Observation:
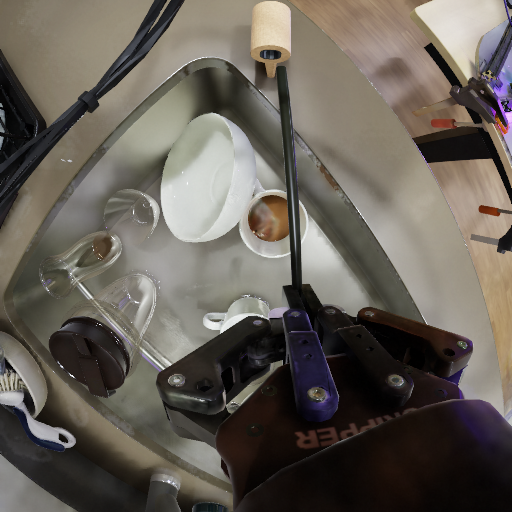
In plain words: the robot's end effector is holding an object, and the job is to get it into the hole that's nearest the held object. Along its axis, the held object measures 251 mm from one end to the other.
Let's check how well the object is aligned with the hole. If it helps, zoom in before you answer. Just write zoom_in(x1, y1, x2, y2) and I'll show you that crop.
zoom_in(230, 30, 330, 130)
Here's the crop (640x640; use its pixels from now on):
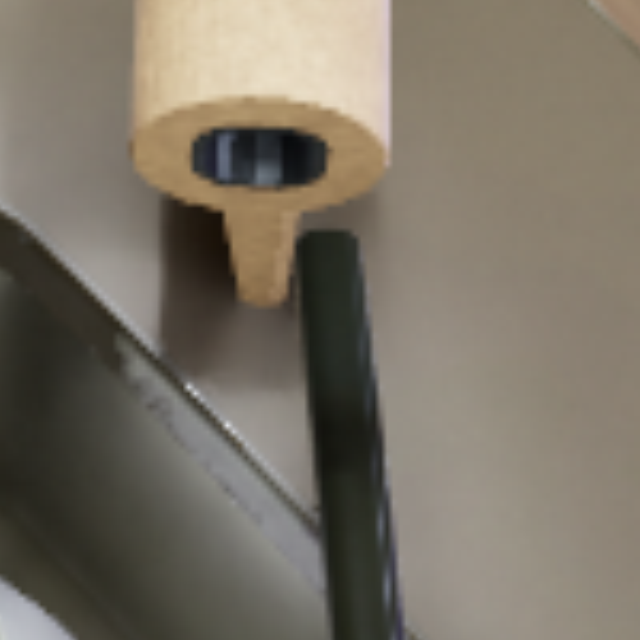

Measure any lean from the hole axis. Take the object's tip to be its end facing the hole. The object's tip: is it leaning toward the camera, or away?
away

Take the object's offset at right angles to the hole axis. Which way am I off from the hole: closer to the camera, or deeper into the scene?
Deeper into the scene.

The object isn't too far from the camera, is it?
Yes, it is.

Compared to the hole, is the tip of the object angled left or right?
Left.

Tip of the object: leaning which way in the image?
Left
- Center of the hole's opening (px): (259, 158)
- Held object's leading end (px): (325, 243)
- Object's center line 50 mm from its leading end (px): (363, 601)
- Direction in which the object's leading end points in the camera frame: [-0.04, -1.00, 0.00]
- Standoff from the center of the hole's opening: 7.0 mm
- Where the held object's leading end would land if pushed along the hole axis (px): (325, 194)
